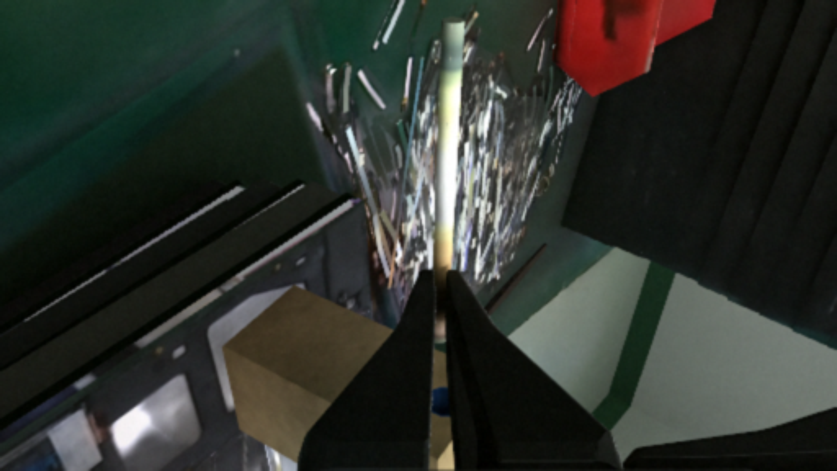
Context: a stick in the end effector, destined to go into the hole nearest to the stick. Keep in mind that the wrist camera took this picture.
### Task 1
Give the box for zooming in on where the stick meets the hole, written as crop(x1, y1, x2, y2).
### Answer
crop(270, 180, 550, 460)
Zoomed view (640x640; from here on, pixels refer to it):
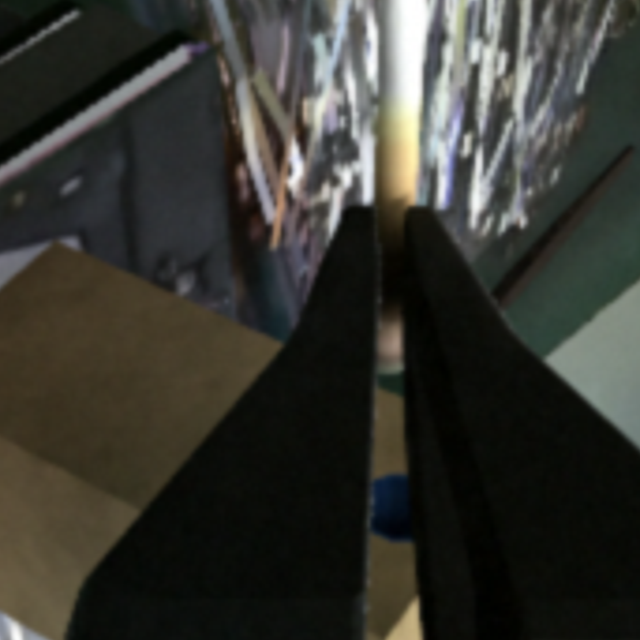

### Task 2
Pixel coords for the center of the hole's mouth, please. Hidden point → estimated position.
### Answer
[401, 507]

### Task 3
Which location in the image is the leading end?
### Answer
[386, 360]

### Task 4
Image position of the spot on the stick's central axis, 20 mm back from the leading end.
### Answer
[393, 218]

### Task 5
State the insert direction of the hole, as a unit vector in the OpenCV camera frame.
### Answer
[-0.01, 0.80, 0.60]

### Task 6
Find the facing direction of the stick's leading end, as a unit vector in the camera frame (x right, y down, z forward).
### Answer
[-0.02, 0.86, 0.52]

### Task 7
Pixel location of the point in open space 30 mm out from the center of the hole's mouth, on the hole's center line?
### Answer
[409, 335]

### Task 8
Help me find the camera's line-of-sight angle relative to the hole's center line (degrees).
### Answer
40

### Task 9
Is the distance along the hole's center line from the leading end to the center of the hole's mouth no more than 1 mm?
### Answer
No

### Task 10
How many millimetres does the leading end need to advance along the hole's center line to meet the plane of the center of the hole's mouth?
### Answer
25.9 mm

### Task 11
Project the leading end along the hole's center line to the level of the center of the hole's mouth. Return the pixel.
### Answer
[381, 507]

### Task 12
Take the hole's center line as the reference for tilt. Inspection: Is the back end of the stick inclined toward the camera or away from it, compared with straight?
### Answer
The back end is inclined 6° away from the camera.

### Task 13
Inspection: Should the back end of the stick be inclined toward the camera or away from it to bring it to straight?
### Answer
The back end should be inclined 6° toward the camera.
